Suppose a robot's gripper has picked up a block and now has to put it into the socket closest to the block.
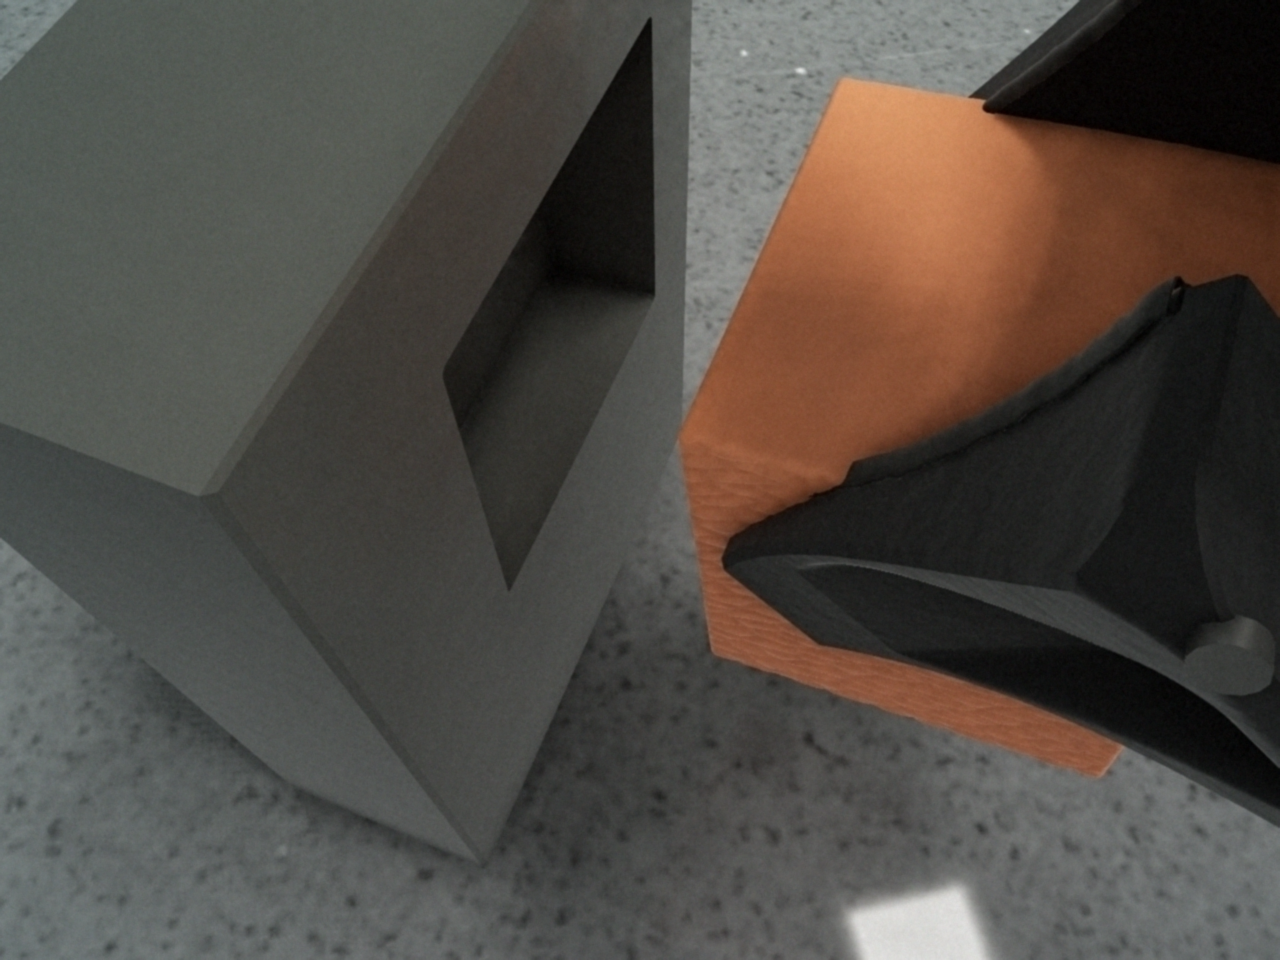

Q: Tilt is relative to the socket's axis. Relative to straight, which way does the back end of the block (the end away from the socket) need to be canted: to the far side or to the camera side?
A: Far side

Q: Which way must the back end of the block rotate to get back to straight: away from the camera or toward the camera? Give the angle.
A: Away from the camera, 5°

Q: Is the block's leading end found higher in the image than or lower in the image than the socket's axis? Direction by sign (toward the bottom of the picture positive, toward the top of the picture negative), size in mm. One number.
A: -0.4

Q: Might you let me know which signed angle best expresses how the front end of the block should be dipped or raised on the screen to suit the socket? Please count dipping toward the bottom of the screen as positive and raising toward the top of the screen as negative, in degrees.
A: -4°

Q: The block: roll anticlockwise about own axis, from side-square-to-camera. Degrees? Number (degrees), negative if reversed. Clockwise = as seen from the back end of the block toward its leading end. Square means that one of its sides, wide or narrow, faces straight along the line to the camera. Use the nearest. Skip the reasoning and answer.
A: -35

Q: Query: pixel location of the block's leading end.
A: (769, 383)

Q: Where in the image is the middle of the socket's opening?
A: (574, 325)

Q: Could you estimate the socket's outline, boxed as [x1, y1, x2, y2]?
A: [440, 12, 655, 593]

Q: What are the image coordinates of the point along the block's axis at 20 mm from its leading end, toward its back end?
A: (906, 417)

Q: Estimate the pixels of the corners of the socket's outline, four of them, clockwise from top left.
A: (651, 12), (655, 297), (508, 593), (440, 372)

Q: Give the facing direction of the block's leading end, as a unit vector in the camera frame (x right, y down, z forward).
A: [-0.92, -0.26, 0.29]

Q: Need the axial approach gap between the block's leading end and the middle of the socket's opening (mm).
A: 30.8 mm

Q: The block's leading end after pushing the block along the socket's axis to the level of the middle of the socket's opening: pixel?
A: (575, 322)

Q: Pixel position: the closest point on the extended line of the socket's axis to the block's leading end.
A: (769, 386)

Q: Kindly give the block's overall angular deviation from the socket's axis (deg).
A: 6°
